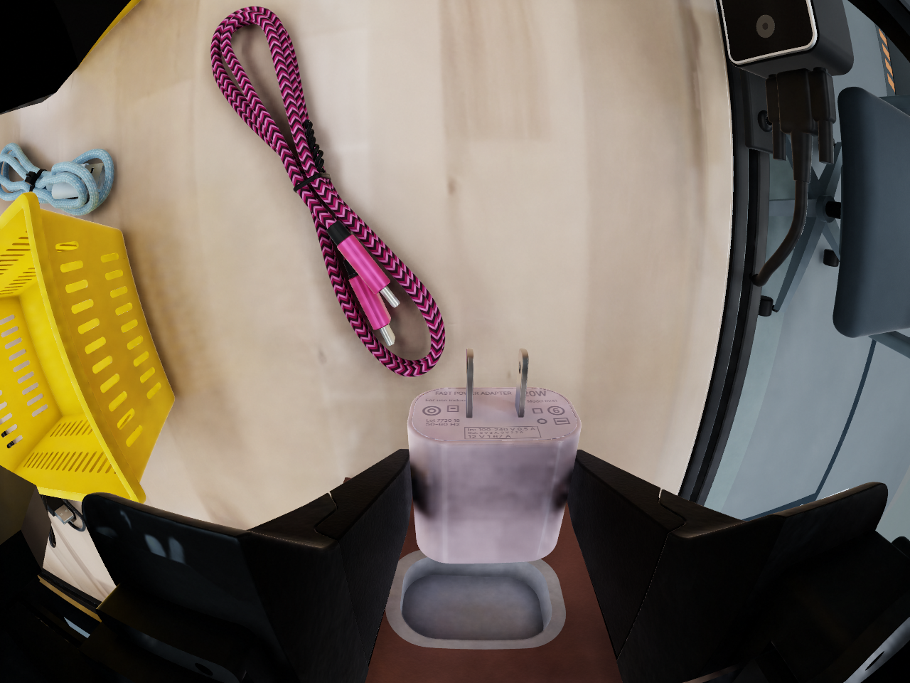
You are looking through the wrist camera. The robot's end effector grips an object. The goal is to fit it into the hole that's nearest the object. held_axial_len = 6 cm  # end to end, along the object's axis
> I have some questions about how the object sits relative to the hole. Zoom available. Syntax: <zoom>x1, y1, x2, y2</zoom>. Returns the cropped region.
<zoom>160, 193, 650, 683</zoom>
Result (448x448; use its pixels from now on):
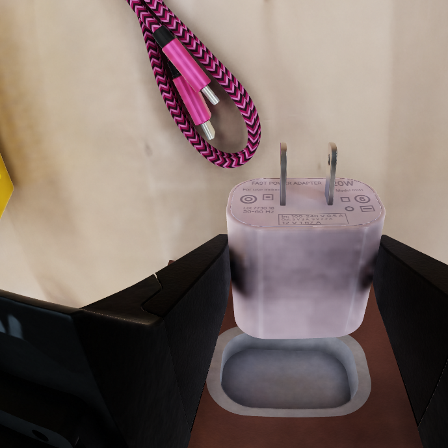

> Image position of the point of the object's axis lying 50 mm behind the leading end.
[306, 177]

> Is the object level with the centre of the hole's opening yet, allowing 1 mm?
no

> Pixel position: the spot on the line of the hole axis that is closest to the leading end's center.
[297, 334]

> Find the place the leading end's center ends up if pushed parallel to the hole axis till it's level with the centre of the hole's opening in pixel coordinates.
[291, 343]

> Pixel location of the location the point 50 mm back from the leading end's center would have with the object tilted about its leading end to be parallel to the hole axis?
[321, 177]

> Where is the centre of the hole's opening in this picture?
[289, 368]

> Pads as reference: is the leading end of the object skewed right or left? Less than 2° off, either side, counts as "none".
none

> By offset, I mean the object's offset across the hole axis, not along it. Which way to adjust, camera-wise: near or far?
Near.

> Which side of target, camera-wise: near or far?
Far.

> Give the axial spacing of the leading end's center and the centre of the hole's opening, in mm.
20.7 mm

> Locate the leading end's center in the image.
[298, 307]

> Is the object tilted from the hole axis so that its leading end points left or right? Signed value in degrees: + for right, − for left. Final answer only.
5

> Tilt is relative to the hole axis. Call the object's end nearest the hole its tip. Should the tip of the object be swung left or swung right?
It should be swung left.

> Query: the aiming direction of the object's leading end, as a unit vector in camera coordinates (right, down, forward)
[0.00, 0.94, 0.34]
